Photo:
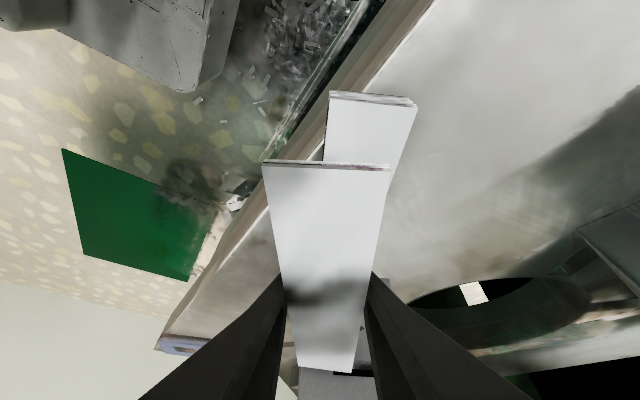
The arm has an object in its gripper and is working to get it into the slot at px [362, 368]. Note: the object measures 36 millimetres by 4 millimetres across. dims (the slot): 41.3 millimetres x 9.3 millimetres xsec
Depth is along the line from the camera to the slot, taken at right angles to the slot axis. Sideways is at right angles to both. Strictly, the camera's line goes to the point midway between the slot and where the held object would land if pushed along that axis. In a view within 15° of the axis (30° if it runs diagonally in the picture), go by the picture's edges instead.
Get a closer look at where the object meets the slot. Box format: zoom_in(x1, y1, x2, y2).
zoom_in(180, 130, 450, 400)
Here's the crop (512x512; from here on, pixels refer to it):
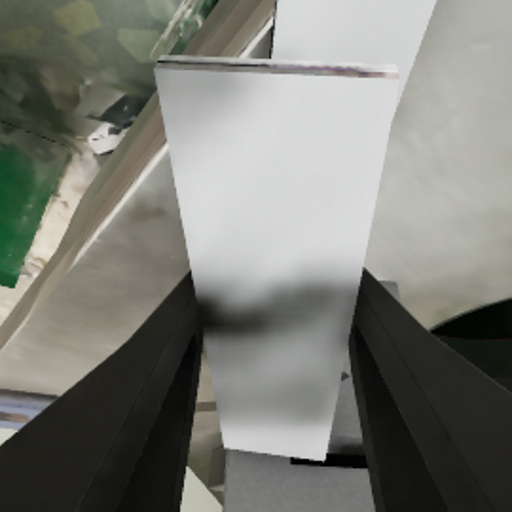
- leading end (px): [274, 447]
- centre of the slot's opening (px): [346, 451]
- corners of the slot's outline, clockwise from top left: [290, 433], [399, 440], [404, 471], [290, 464]
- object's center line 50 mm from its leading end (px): [274, 383]
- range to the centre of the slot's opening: 19.6 cm
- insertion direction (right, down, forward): [-0.08, 0.75, 0.66]
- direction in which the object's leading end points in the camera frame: [0.01, 0.81, 0.59]
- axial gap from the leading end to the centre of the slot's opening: 2.0 mm
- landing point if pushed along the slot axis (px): [273, 449]
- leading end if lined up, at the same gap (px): [347, 450]
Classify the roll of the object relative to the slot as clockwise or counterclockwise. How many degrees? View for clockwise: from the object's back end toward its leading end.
clockwise, 5°
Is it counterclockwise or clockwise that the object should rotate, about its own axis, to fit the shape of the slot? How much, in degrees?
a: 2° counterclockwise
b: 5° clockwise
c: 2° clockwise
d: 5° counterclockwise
d
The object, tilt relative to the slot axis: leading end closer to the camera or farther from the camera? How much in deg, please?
closer, 1°
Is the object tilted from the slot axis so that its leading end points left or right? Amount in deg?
right, 8°
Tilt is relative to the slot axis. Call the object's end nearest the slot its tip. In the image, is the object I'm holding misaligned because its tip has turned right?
Yes
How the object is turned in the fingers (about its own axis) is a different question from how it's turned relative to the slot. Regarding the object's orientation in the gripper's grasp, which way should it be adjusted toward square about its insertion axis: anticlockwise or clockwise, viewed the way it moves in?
Anticlockwise
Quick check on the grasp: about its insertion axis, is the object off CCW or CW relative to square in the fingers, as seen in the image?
CW
